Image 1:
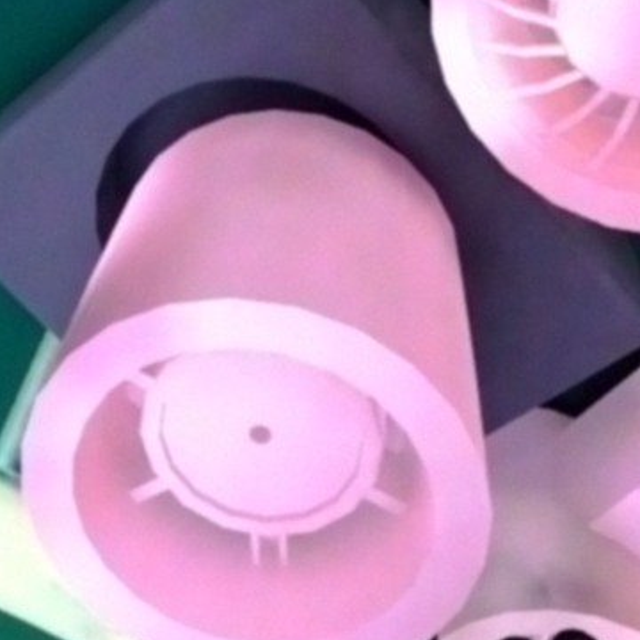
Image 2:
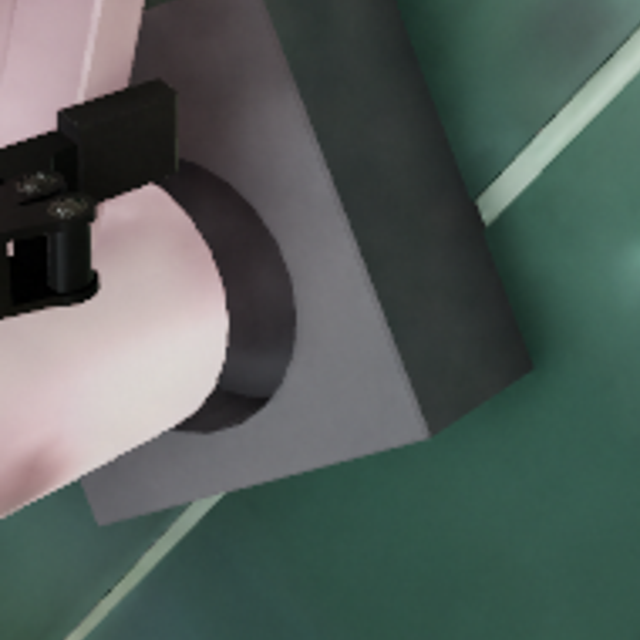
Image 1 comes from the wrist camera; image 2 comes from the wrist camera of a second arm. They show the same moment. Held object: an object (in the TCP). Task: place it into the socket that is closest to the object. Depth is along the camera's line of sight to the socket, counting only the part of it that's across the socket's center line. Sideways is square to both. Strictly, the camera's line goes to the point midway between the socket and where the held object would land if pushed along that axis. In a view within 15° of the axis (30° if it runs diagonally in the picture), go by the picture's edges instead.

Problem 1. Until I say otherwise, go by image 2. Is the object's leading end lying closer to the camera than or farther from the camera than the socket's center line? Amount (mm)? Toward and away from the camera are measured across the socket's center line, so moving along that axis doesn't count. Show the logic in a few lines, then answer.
Image 2: leading end at [111, 298], socket at [171, 295]
Image 1: leading end at [286, 264], socket at [259, 232]
Let g be the gap along the axis, d the offset away from image 2's camera, and s the offset downward in image 2
s ≈ -4.5 mm
In image 2 it looks 9.2 mm out along the axis: 0.79 g + 0.61 d = 9.2
In image 1 it looks 3.9 mm out along the axis: 0.59 g - 0.7 d - 0.4 s = 3.9
Solving: g = 8.5 mm, d = 4.1 mm
So: 4.1 mm farther
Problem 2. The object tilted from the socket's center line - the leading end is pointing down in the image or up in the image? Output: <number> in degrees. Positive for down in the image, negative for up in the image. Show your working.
Leading end at [111, 298]
20 mm back along its center line: [13, 339]
If it were straight, that would be at [15, 340]
The difference has a component of 1.4 px up in the image
At about 5.03 px/mm, that's 1.4 / 5.03 = 0.3 mm
Its back end leans asin(0.3 / 20) = 1° that way, so its leading end points down in the image
So: 1
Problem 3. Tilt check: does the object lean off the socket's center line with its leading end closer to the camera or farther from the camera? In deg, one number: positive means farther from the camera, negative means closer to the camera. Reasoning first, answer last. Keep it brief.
If it were straight, the object would be seen about 53° from end-on
It's seen about 55° from end-on
Its back end leans 55 - 53 = 2° farther from the camera, so its leading end points closer to the camera
So: -2
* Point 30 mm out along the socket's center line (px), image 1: [230, 350]
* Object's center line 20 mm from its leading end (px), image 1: [274, 346]
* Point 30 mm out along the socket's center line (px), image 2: [31, 357]
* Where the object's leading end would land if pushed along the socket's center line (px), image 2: [149, 282]
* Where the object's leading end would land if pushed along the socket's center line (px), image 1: [292, 235]
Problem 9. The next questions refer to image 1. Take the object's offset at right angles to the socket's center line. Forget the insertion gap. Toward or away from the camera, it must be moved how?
Away from the camera
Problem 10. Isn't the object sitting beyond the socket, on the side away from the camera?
No
